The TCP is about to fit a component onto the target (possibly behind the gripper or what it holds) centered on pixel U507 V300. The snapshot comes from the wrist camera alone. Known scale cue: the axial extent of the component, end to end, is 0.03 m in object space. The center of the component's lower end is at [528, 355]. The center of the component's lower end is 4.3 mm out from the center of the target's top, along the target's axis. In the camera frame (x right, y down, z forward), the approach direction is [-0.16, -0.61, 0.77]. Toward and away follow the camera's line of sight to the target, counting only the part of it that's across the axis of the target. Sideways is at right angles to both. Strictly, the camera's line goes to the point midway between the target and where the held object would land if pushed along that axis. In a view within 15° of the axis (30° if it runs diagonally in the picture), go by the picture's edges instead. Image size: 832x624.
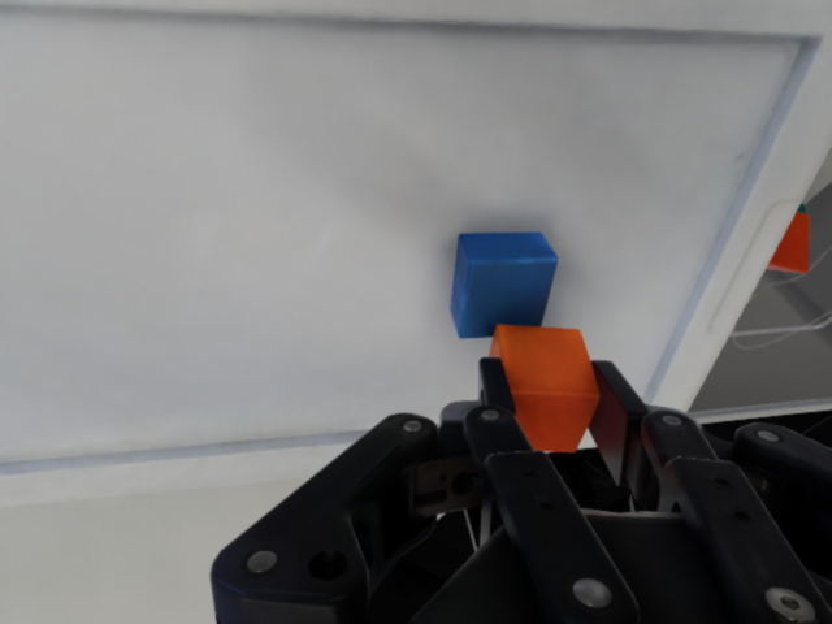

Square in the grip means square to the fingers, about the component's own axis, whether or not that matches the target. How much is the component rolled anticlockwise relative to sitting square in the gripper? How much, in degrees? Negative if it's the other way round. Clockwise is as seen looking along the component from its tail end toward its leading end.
-5
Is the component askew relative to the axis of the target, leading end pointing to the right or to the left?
Right
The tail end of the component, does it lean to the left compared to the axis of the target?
Yes
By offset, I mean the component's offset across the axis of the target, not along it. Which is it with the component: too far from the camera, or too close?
Too far from the camera, 24.0 mm.
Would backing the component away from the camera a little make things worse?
Yes
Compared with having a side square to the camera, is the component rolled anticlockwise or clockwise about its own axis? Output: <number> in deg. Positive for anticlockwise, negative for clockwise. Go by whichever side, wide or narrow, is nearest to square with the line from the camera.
-21
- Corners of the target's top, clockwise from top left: [469, 260], [561, 257], [540, 336], [458, 341]
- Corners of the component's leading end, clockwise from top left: [495, 322], [580, 327], [558, 385], [481, 381]
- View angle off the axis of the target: 42°
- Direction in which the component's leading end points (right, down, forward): [0.01, -0.66, 0.76]
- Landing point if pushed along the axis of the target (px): [525, 347]
